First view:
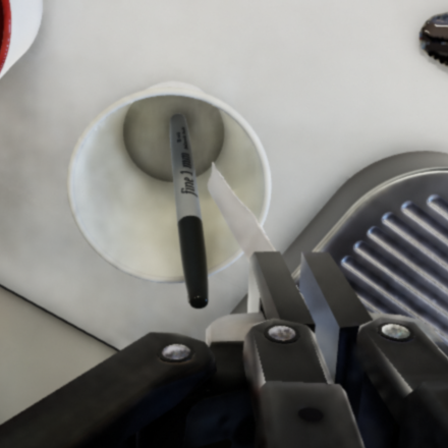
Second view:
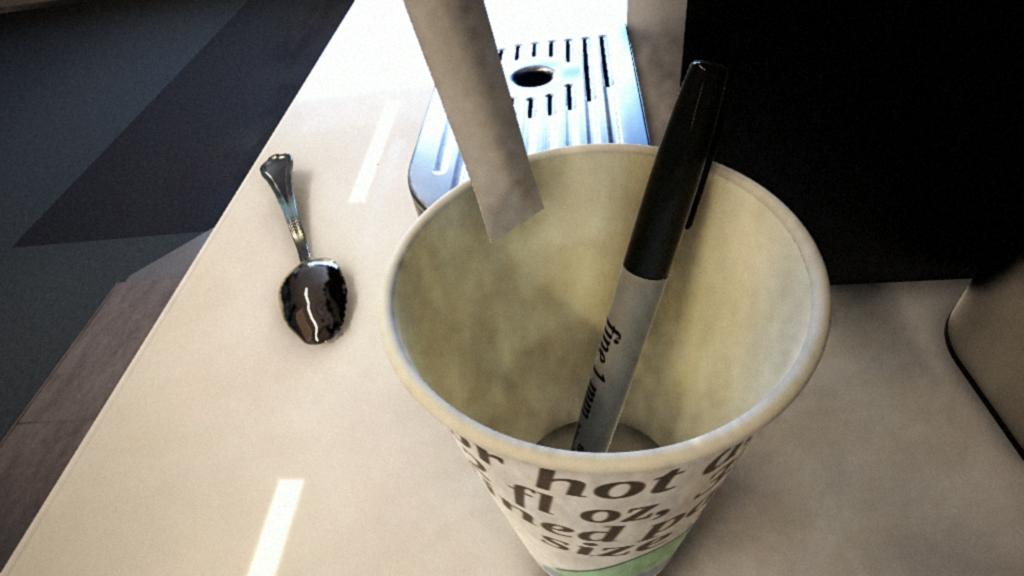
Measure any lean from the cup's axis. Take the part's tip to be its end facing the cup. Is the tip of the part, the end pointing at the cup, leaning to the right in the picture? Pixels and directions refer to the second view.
Yes

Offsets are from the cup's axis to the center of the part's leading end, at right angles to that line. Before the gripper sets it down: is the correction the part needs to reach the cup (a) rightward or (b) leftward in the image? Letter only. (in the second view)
a

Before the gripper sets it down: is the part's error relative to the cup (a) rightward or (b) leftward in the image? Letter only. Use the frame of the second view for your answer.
b

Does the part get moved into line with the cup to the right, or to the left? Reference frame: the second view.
right

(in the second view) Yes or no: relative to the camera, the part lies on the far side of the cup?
Yes

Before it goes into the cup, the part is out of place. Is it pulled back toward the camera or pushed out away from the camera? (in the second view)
Pushed out
